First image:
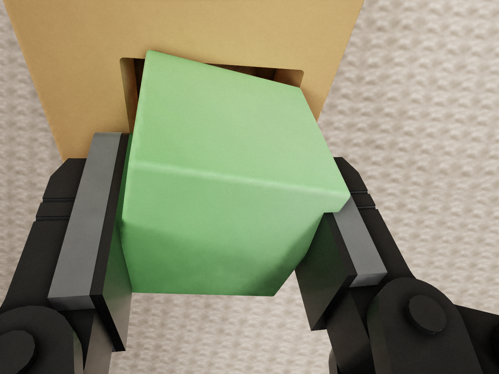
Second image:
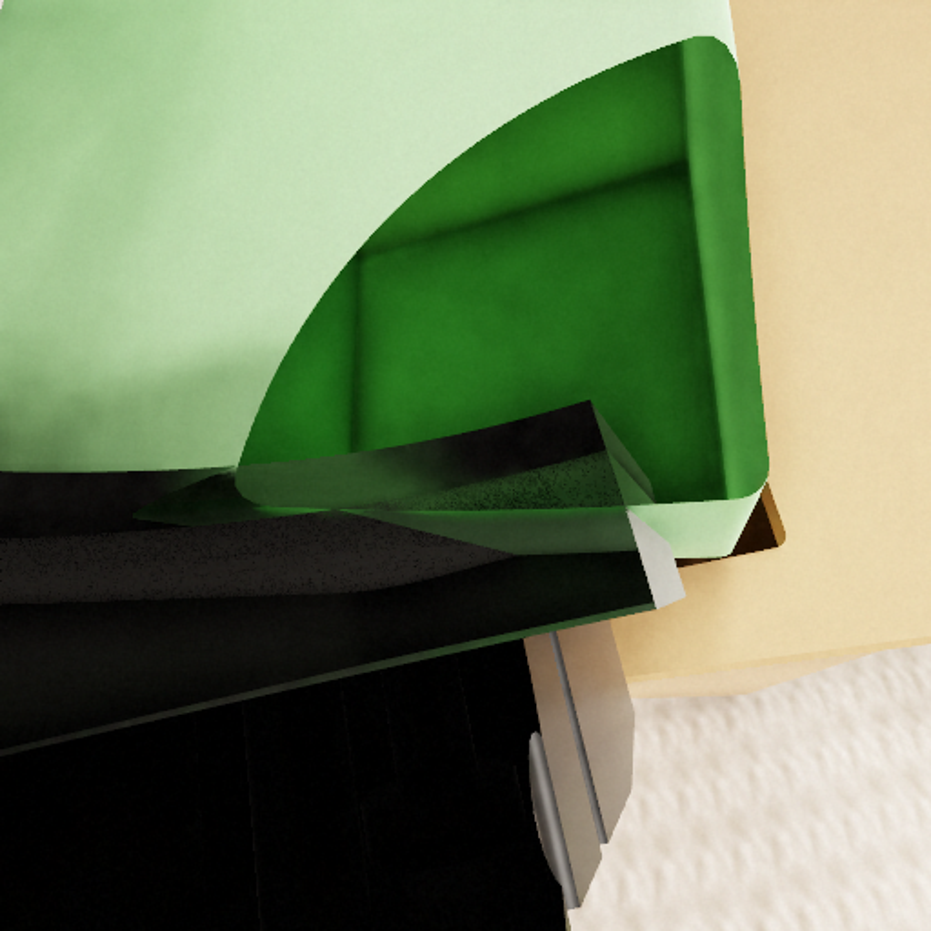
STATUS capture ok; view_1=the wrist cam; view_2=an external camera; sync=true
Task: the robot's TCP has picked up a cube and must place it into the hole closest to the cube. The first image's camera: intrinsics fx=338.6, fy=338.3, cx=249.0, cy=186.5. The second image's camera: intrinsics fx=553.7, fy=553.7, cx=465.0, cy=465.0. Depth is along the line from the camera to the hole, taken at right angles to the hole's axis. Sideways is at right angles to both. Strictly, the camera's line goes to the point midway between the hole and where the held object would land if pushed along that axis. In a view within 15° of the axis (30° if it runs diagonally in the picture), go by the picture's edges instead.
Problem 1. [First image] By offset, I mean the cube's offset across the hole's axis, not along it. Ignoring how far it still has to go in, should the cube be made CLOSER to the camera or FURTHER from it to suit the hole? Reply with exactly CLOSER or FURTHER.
FURTHER
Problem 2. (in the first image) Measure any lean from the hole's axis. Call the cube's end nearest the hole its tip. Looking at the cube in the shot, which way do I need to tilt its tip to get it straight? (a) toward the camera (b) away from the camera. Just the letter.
a
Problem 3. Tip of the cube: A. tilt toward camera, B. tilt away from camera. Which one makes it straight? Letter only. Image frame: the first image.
A
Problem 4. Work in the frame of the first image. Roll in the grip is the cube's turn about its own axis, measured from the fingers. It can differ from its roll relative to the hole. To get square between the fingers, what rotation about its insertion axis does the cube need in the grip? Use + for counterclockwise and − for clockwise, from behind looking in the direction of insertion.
12.0°
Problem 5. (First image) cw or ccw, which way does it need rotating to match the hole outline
ccw
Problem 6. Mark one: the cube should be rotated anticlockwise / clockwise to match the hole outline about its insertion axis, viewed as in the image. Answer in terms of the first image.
anticlockwise
